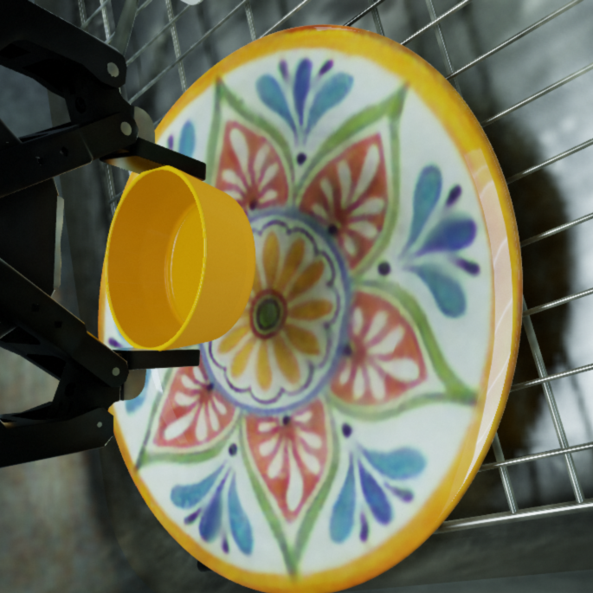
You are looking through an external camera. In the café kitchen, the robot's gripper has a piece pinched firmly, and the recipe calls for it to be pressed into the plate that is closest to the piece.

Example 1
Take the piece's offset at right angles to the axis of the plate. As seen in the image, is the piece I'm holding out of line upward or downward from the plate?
upward

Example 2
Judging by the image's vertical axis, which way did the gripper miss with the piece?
Up

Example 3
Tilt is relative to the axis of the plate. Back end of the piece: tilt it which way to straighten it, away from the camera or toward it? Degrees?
Toward the camera, 5.2°

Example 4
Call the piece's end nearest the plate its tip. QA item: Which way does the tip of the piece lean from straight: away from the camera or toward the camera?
The tip leans 5.2° toward the camera.

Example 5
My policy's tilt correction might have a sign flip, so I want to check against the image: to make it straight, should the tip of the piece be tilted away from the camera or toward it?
The tip should be tilted away from the camera.

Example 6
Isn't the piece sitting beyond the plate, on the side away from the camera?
No
